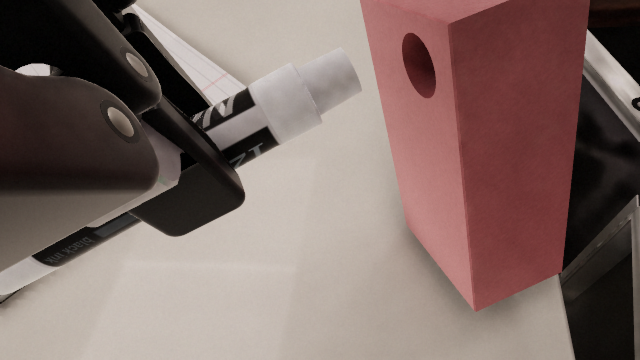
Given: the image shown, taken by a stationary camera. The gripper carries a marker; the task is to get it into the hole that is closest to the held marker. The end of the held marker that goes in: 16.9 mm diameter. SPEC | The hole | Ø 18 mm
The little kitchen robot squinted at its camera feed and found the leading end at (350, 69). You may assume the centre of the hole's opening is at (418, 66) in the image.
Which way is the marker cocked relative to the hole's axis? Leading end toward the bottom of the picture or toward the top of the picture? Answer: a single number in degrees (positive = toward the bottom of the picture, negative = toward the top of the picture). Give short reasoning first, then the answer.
Leading end at (350, 69)
30 mm back along its center line: (244, 126)
If it were straight, that would be at (237, 114)
The difference has a component of 14.1 px toward the bottom of the picture
At about 4.13 px/mm, that's 14.1 / 4.13 = 3.4 mm
Its rear end leans asin(3.4 / 30) = 7° that way, so its leading end points toward the top of the picture
=> -7
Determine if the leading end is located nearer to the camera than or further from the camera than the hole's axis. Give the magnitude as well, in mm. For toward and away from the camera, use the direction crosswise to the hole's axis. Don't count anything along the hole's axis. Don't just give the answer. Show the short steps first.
Leading end at (350, 69), hole at (418, 66)
Gap along the axis ≈ 19.0 mm
Pushed straight in, it lands at (419, 42)
Its miss has a component of 8.3 px nearer to the camera
Scale that way ≈ 1.62 px/mm
Offset = 8.3 / 1.62 = 5.1 mm
=> nearer, 5.1 mm
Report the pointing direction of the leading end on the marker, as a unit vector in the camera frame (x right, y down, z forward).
[0.88, -0.47, -0.04]
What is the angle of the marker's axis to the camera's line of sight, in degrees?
81 deg
